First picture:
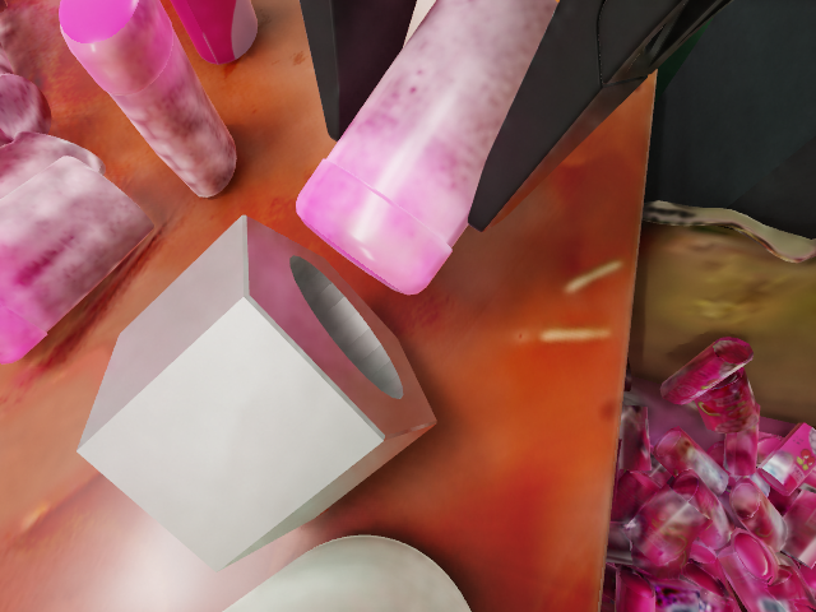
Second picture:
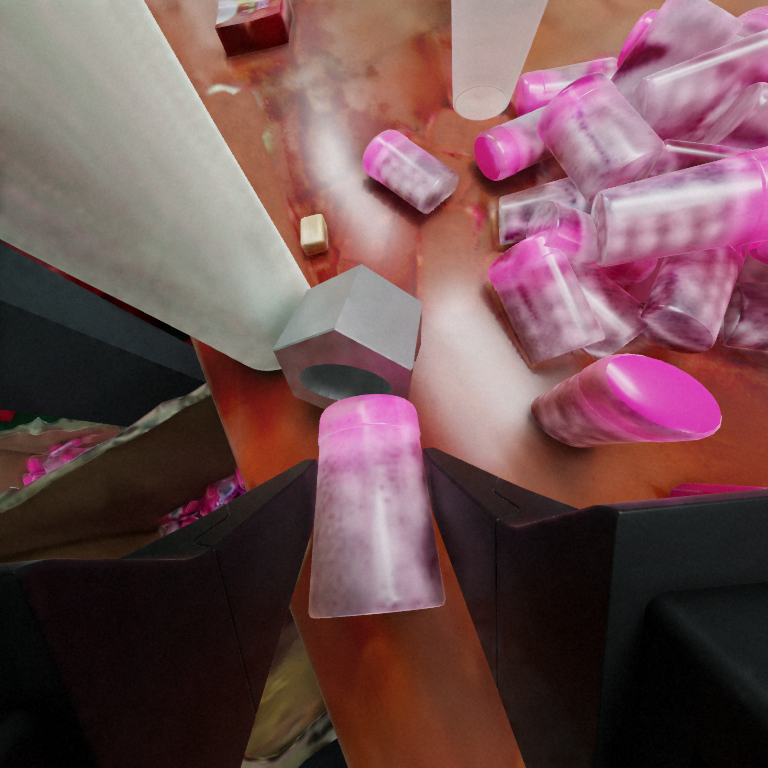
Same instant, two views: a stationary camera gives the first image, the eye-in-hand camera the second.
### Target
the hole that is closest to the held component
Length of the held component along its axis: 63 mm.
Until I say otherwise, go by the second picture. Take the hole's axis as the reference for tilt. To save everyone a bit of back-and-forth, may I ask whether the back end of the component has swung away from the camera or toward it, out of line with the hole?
Toward
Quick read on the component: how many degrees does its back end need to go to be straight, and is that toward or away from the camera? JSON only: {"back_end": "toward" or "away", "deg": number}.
{"back_end": "away", "deg": 4}
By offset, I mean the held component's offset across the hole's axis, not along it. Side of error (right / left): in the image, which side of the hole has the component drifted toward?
Right
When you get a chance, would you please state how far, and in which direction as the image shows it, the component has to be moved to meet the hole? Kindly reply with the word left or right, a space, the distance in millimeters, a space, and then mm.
left 11.6 mm
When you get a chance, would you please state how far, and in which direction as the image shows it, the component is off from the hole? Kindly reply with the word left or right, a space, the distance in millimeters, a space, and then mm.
right 11.6 mm
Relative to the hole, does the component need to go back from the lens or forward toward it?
Back from the lens, 3.0 mm.
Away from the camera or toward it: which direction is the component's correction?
Away from the camera.
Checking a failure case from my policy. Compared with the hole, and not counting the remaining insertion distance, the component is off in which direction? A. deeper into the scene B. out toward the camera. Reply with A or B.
B
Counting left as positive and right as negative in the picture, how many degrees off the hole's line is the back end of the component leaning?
-14°
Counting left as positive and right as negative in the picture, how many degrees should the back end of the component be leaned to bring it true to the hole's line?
14°
